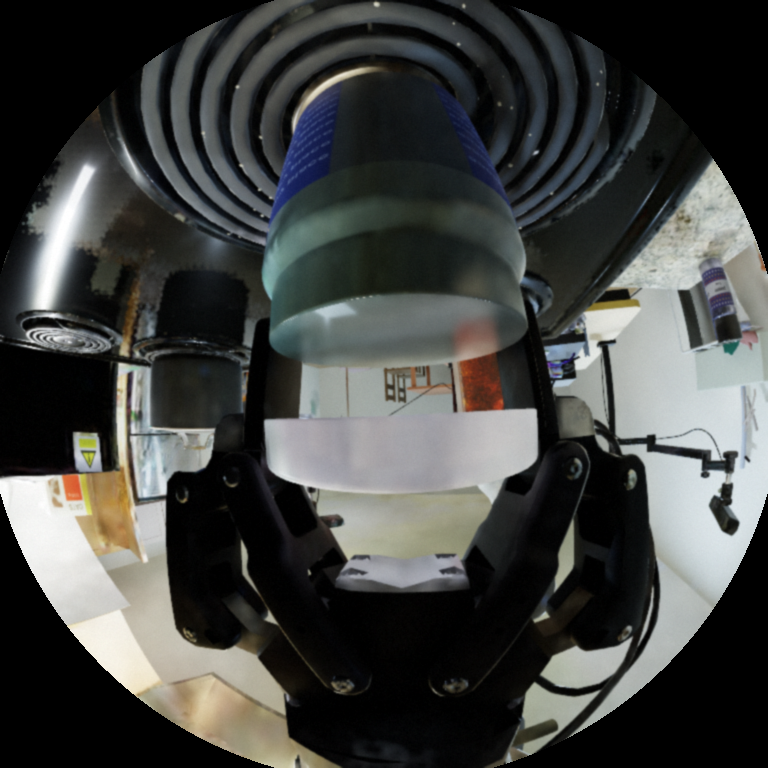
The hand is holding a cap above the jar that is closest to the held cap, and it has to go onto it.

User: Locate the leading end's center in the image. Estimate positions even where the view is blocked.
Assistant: (399, 416)
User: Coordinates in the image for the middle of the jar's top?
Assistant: (398, 347)
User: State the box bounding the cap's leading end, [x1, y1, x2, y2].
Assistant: [265, 408, 536, 418]
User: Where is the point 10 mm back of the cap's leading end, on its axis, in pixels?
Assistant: (400, 455)
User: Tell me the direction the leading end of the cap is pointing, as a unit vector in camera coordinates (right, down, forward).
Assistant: [-0.02, -0.99, 0.13]
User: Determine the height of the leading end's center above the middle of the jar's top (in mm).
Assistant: 16.0
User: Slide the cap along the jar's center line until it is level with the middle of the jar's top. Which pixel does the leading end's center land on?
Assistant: (396, 354)
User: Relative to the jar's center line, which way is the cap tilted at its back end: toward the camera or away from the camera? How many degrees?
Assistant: 1° toward
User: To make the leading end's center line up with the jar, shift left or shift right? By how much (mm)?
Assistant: 0.5 mm right
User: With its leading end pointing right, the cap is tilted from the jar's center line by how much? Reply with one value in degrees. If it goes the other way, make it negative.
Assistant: +1
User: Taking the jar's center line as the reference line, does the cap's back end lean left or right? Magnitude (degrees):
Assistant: 1° left
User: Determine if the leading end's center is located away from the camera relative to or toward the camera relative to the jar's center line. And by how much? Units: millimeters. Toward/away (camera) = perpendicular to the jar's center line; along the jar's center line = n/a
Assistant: 7.4 mm away
